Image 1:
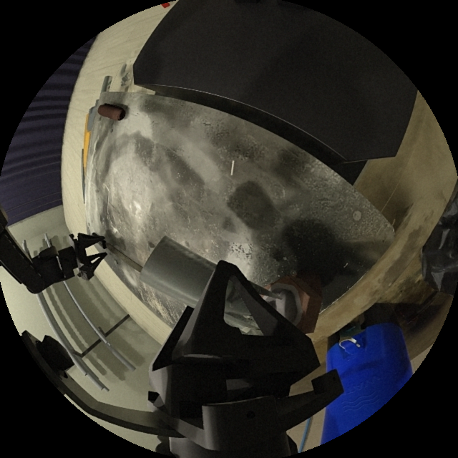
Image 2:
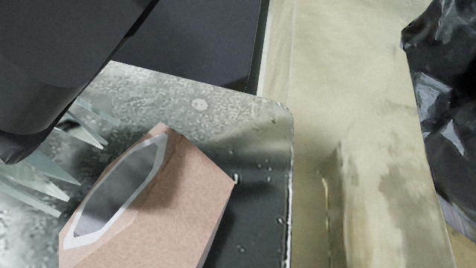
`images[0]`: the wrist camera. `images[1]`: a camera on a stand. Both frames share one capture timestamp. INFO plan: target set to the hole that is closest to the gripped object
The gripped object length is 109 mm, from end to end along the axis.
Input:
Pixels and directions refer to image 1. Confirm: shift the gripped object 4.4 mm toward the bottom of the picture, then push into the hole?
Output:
Not yet. That move goes the wrong way. Tilt the gripped object's tail end 12° toward the bottom of the picture and 8° to the near side, pivoting on its leading end. Shift the gripped object 4.4 mm toward the top of the picture. Then slide it straight in.
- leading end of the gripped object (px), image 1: [269, 313]
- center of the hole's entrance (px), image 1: [278, 309]
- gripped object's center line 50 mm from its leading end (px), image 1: [221, 294]
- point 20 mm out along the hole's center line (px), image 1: [264, 307]
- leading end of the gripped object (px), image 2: [91, 170]
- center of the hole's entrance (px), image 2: [115, 188]
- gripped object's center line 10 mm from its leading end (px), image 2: [64, 155]
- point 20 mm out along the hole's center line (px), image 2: [71, 153]
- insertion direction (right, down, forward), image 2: [0.65, 0.64, 0.40]
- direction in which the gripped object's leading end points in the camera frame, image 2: [0.82, 0.52, 0.25]
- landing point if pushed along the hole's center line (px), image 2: [118, 190]
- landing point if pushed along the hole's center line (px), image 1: [278, 313]
